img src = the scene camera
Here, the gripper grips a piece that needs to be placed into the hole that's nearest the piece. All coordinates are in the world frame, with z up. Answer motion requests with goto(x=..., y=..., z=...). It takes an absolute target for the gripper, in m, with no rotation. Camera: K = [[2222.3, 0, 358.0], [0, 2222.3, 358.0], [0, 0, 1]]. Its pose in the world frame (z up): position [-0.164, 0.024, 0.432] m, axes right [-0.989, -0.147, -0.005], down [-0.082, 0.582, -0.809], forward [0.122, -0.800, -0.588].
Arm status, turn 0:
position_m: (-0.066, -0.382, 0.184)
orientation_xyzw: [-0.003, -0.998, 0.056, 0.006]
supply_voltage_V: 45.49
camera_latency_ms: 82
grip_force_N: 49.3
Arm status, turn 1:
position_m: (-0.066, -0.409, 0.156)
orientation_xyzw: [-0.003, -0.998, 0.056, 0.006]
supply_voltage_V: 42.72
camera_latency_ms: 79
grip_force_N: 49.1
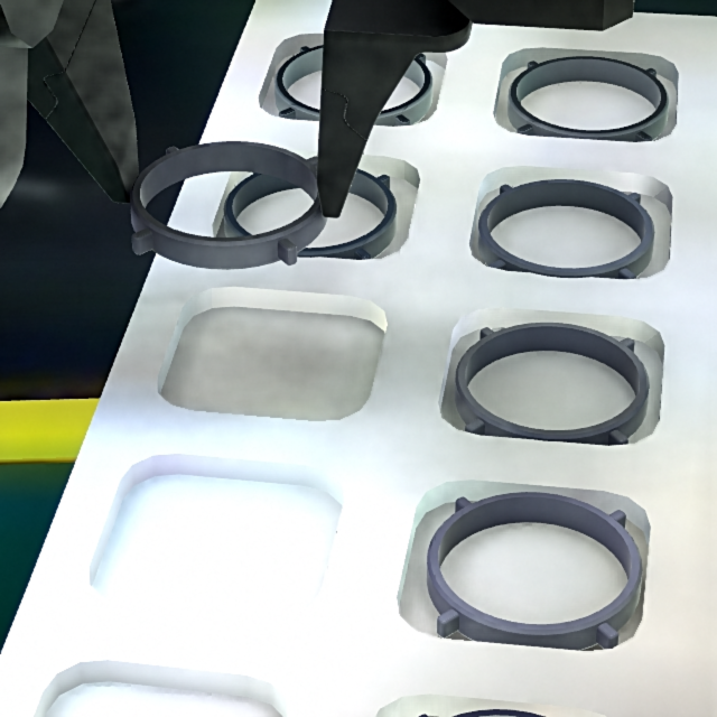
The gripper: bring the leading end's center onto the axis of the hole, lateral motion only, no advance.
goto(x=-0.075, y=-0.408, z=0.156)
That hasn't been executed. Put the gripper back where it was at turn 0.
goto(x=-0.066, y=-0.382, z=0.184)
